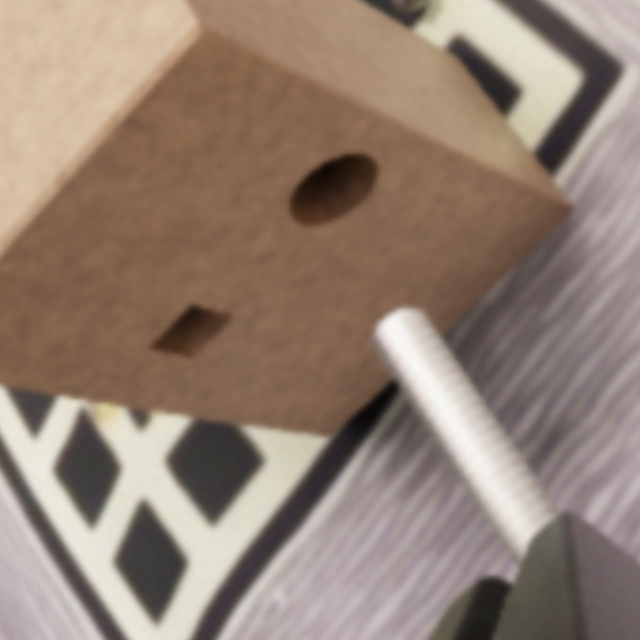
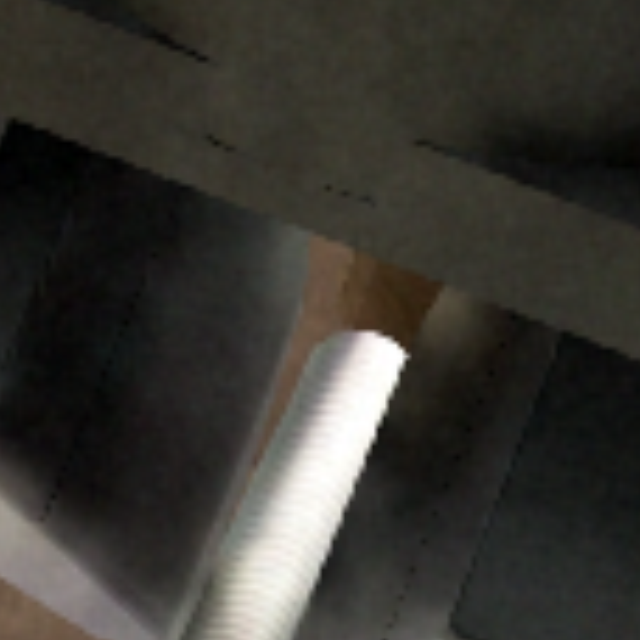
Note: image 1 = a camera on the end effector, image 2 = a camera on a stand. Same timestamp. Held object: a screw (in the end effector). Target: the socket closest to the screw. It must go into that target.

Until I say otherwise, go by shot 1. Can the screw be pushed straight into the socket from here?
No. Tilt the screw's back end 5.0° closer to the camera, pivoting on its leading end. Move the screw 2.1 mm right. Then guide it straight in.
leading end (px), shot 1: [393, 321]
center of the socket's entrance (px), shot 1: [334, 190]
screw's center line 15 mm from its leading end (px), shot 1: [483, 456]
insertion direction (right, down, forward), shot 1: [-0.51, -0.65, 0.56]
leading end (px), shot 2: [364, 375]
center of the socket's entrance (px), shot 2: [432, 295]
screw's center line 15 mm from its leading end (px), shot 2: [304, 505]
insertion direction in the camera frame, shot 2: [0.08, -0.38, 0.92]
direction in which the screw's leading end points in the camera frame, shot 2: [0.14, -0.43, 0.89]
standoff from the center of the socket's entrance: 15.1 mm
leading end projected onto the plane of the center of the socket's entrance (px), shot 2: [401, 266]
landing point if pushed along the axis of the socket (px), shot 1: [316, 202]
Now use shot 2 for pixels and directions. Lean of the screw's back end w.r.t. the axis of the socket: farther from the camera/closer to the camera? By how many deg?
4.3° farther
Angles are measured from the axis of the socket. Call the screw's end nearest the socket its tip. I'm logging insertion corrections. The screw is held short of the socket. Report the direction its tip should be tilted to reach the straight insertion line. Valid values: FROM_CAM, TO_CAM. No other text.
FROM_CAM
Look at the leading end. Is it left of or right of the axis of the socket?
left
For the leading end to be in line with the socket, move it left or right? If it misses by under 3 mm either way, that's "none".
none
